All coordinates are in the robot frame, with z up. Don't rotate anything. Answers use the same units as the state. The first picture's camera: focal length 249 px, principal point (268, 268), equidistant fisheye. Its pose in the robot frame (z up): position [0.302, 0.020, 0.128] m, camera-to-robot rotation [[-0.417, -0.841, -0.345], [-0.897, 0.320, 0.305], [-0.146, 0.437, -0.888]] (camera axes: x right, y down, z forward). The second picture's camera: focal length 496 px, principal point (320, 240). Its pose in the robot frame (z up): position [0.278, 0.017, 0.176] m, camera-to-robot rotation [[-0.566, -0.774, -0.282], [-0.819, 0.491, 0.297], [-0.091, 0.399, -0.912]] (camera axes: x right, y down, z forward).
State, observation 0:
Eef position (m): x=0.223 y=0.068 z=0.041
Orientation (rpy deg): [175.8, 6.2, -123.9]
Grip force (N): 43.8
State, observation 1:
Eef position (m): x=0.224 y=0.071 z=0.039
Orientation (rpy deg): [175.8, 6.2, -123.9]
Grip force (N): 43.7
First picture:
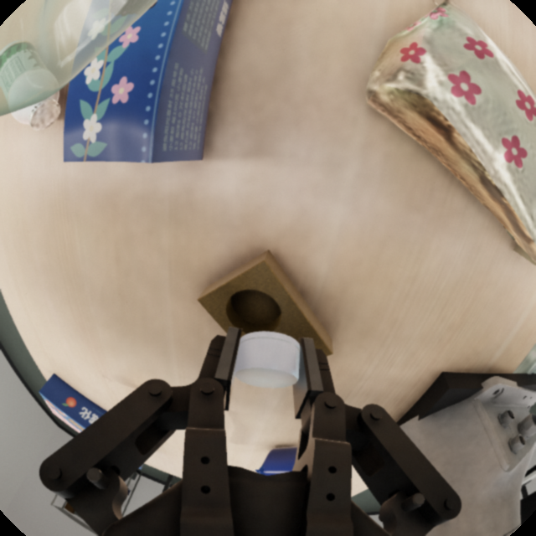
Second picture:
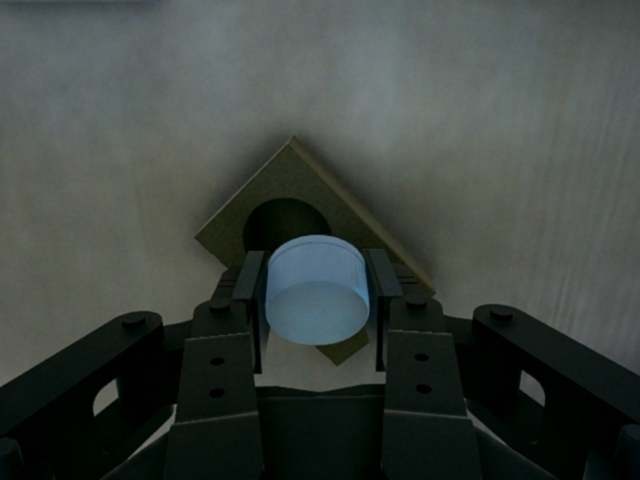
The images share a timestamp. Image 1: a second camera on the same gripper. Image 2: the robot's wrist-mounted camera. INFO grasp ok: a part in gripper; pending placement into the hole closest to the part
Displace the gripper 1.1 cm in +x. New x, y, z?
x=0.235 y=0.071 z=0.039

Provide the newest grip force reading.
43.7 N
